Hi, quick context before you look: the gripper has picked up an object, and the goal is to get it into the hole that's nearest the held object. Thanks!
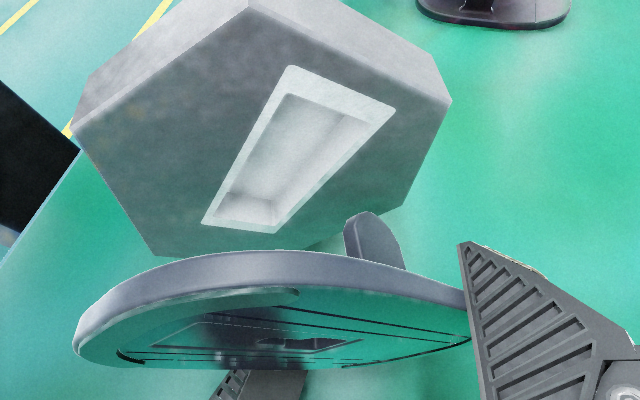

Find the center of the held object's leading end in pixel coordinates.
[298, 252]

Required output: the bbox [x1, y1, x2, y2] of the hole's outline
[211, 91, 372, 226]

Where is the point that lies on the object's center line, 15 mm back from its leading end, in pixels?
[302, 296]

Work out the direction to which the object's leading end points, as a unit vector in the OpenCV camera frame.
[-0.11, -0.82, 0.56]

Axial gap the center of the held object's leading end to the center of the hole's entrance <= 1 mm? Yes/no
no

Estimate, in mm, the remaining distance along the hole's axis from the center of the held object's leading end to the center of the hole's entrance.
23 mm

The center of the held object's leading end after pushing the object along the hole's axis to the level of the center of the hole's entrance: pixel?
[294, 194]

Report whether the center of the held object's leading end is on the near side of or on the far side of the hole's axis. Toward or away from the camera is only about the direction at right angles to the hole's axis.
far side

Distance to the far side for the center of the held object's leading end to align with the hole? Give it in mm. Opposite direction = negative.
-11

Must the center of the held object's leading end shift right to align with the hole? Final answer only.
no

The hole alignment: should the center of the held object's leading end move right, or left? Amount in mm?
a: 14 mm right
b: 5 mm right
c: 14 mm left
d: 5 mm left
d

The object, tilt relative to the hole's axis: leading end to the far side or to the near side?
far side

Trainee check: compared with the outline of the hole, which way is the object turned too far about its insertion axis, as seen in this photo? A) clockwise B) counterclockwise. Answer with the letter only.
A

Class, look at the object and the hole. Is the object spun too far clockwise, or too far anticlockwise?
clockwise
